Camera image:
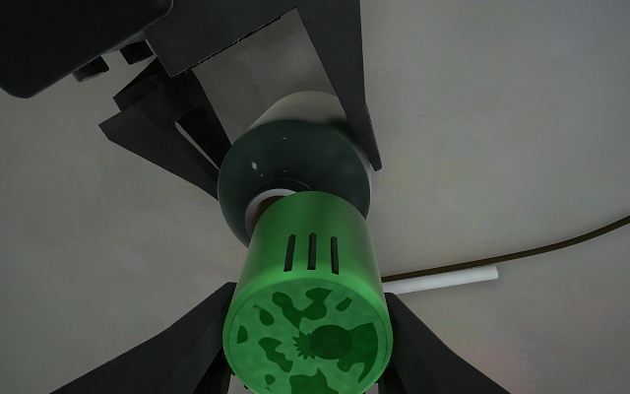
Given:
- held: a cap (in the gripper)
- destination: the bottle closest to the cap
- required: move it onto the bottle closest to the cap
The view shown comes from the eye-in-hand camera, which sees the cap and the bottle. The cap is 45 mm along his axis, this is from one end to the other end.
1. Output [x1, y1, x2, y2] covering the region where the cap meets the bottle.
[200, 120, 470, 390]
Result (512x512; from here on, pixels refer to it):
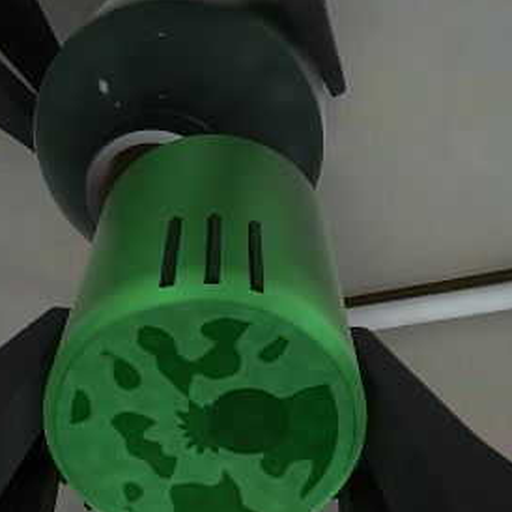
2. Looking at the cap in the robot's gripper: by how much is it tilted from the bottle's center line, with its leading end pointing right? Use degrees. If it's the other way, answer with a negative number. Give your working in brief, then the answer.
Leading end at [213, 238]
30 mm back along its center line: [208, 349]
If it were straight, that would be at [189, 347]
The difference has a component of 18.6 px right
At about 7.76 px/mm, that's 18.6 / 7.76 = 2.4 mm
Its tail end leans asin(2.4 / 30) = 5° that way, so its leading end points left
So: -5
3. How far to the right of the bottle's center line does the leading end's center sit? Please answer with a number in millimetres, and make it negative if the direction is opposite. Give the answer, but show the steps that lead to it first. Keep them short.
Leading end at [213, 238], bottle at [154, 199]
Gap along the axis ≈ 12.3 mm
Pushed straight on, it lands at [220, 205]
Its miss has a component of 65.1 px right
Scale that way ≈ 5.7 px/mm
Offset = 65.1 / 5.7 = 11.4 mm
So: 11.4
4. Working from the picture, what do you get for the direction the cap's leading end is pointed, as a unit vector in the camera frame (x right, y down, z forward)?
[0.02, -0.37, 0.93]
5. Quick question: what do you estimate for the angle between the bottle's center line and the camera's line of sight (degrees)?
27
